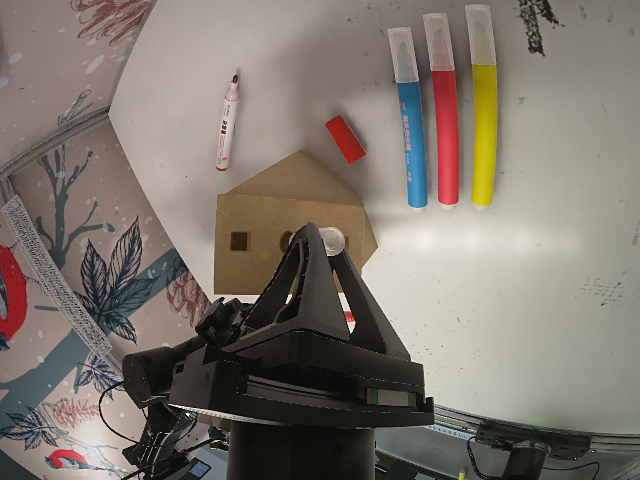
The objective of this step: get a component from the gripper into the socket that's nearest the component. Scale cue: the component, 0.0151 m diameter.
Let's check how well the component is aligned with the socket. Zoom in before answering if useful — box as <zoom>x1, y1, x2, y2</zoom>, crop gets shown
<zoom>260, 190, 360, 290</zoom>
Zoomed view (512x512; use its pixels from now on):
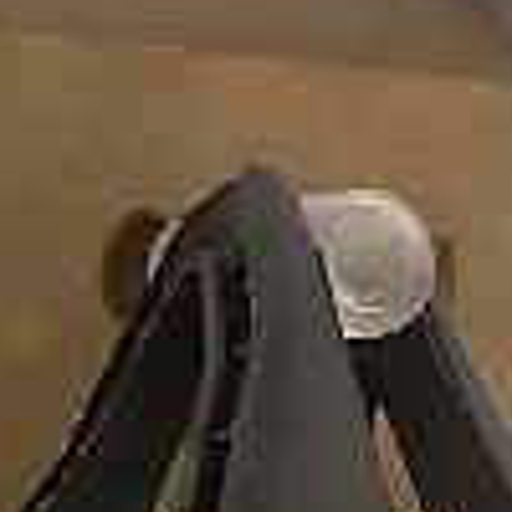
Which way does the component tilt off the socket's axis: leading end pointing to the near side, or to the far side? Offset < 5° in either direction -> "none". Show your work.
If it were straight, the component would be seen about 18° from end-on
It's seen about 28° from end-on
Its tail end leans 28 - 18 = 10° to the far side, so its leading end points to the near side
Answer: Near side
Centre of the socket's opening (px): (169, 273)
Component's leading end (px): (203, 275)
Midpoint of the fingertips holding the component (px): (300, 240)
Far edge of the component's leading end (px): (257, 277)
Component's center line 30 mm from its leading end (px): (341, 265)
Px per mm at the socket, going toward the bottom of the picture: 7.4
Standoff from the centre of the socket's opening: 20.2 mm
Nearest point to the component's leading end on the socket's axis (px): (216, 275)
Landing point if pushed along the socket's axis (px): (157, 273)
